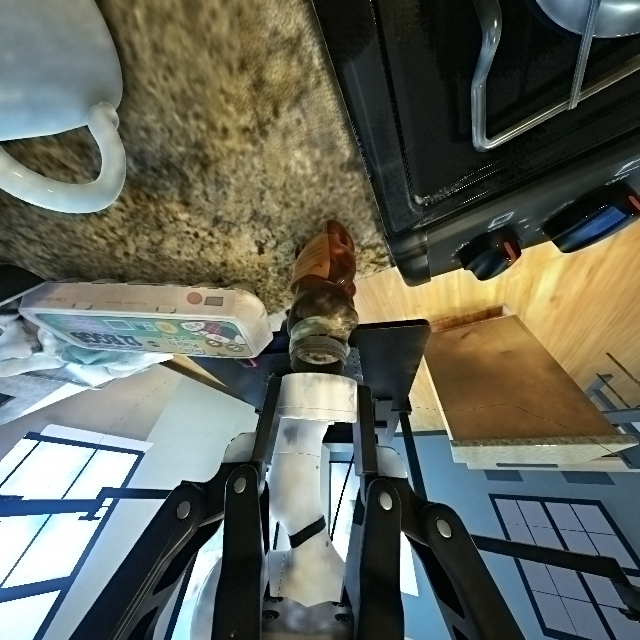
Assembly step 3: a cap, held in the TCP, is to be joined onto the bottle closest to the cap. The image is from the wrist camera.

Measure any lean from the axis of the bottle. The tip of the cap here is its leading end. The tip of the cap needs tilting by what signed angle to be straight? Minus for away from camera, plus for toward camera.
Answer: -14°
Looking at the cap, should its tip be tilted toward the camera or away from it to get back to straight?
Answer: away
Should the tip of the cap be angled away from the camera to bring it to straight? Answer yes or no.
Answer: yes
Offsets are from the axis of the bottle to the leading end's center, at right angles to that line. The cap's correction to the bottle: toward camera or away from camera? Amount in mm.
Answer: Away from camera, 3 mm.
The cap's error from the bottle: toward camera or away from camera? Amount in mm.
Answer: Toward camera, 3 mm.
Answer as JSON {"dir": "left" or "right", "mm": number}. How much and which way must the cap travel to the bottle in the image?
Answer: {"dir": "left", "mm": 1}
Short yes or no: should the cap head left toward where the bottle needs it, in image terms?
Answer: Yes
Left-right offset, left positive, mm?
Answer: -1 mm
